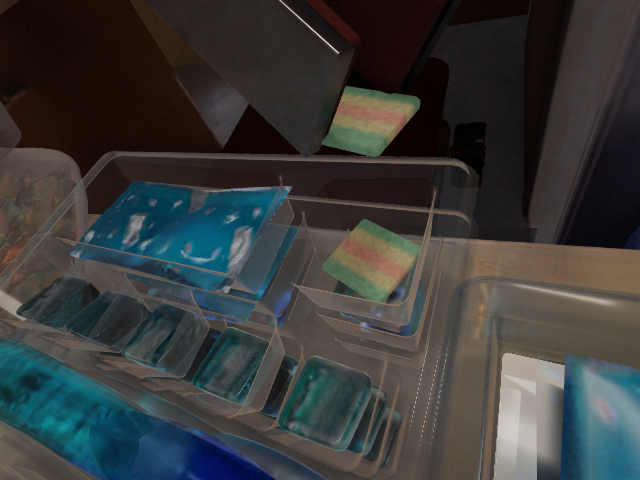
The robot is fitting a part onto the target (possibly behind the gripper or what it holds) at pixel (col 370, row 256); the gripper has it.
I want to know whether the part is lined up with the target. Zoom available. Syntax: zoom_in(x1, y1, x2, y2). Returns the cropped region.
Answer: zoom_in(200, 10, 560, 370)
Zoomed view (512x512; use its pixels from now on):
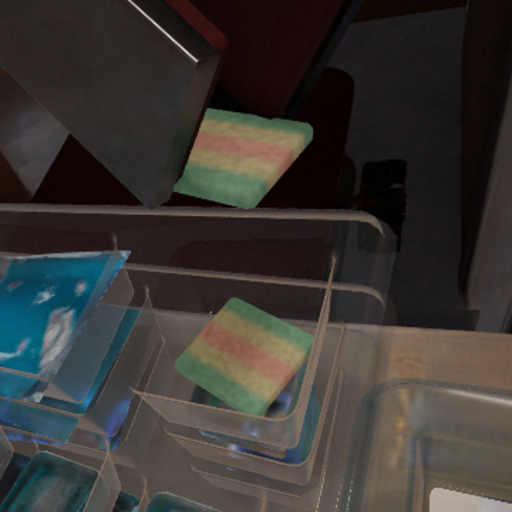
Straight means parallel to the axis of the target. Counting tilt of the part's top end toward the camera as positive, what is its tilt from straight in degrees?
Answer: -6°
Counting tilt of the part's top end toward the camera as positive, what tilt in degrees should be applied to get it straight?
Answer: 6°
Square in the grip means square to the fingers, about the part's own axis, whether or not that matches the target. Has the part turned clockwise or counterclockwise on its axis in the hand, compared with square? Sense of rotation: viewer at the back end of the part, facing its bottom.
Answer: counterclockwise
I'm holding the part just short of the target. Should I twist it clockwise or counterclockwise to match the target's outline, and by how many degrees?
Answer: Clockwise, 11 degrees.
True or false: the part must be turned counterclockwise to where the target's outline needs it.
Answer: False
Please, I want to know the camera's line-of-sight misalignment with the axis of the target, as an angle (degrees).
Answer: 34
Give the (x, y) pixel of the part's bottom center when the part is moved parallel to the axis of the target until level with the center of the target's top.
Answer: (259, 307)
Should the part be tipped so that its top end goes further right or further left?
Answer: left
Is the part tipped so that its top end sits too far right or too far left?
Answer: right
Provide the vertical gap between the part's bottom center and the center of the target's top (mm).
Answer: 38.0
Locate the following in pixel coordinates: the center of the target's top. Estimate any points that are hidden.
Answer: (242, 350)
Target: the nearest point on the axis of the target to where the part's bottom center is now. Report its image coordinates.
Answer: (194, 212)
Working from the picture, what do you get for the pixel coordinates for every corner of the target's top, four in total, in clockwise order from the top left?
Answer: (232, 293), (318, 336), (254, 418), (170, 363)
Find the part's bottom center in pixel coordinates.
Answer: (220, 161)
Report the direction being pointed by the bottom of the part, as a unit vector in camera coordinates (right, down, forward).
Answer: [0.13, 0.68, 0.72]
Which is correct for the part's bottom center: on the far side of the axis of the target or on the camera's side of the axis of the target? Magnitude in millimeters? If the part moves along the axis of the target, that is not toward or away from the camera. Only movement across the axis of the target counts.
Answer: 9.2 mm to the far side
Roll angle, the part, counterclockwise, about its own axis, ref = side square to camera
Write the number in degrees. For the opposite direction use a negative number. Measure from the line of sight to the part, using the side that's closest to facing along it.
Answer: -31
